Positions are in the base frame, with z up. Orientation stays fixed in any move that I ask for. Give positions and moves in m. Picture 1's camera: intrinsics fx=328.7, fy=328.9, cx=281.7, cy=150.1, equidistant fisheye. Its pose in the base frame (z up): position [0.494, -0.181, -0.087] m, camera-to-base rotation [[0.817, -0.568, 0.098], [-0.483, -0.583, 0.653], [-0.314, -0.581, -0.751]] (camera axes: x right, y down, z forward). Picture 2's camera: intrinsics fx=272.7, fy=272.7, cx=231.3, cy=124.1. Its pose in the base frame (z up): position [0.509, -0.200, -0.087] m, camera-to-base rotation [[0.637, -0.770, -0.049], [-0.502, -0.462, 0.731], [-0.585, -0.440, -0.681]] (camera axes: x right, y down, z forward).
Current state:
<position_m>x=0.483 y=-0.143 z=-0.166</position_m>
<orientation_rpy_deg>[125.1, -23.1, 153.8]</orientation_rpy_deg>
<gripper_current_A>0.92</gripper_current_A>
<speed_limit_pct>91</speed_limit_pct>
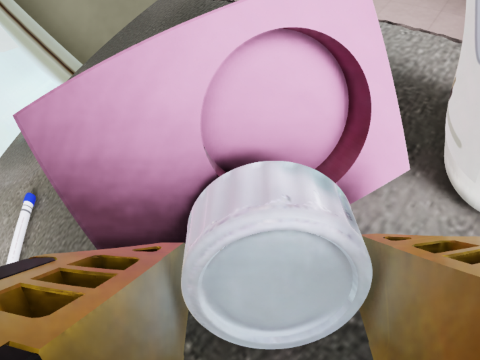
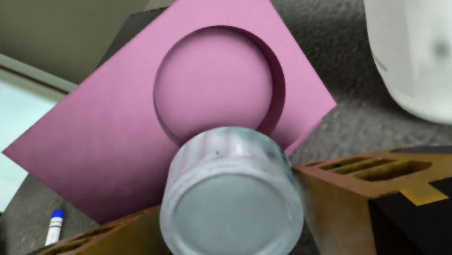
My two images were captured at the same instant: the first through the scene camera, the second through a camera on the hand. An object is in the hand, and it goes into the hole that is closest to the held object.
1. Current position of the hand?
x=0.483 y=-0.143 z=-0.166
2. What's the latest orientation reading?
[125.1, -23.1, 153.8]
